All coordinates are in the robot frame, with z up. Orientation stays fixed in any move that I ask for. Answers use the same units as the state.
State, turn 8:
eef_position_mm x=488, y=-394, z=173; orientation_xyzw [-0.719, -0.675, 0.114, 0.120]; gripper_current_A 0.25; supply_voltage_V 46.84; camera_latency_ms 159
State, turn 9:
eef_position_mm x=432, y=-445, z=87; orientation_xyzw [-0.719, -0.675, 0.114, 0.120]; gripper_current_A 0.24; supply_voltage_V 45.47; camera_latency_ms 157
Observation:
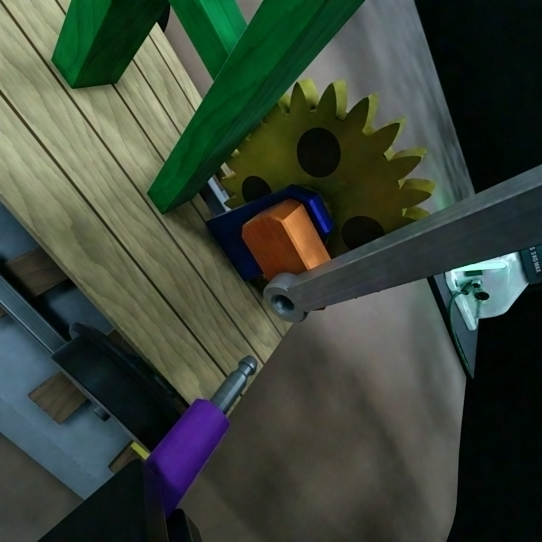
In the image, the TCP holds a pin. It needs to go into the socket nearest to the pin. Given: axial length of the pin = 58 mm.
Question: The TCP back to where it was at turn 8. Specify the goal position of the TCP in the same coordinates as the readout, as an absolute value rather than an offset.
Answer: x=488, y=-394, z=173
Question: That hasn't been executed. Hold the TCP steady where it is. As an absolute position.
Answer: x=432, y=-445, z=87
